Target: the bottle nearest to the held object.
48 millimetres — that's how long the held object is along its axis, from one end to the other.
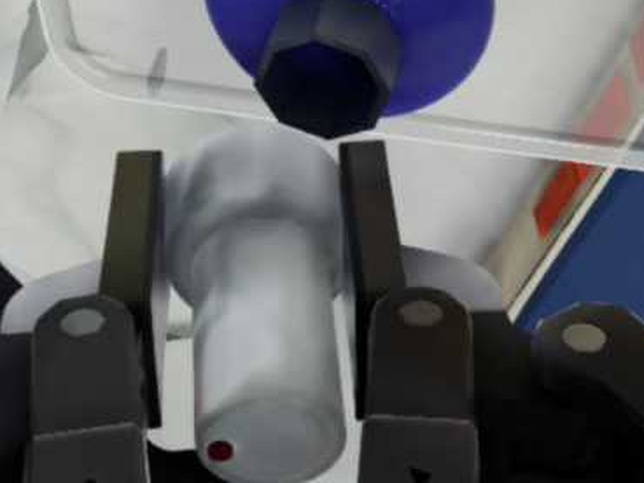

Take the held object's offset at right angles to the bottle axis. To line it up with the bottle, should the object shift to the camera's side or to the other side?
the camera's side

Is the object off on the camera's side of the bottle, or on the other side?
the other side

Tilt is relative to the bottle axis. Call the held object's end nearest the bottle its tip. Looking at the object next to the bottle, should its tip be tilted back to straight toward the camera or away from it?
Its tip should be tilted back toward the camera.

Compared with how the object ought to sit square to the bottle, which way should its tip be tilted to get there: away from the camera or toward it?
Toward it

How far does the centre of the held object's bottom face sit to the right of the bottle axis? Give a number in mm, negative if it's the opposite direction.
-4.5

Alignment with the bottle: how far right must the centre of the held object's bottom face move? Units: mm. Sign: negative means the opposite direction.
4.5
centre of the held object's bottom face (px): (255, 197)
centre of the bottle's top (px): (321, 88)
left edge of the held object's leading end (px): (163, 181)
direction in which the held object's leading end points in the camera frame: [-0.05, -0.62, 0.78]
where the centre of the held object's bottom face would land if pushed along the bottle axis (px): (288, 100)
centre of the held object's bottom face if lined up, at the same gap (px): (290, 186)
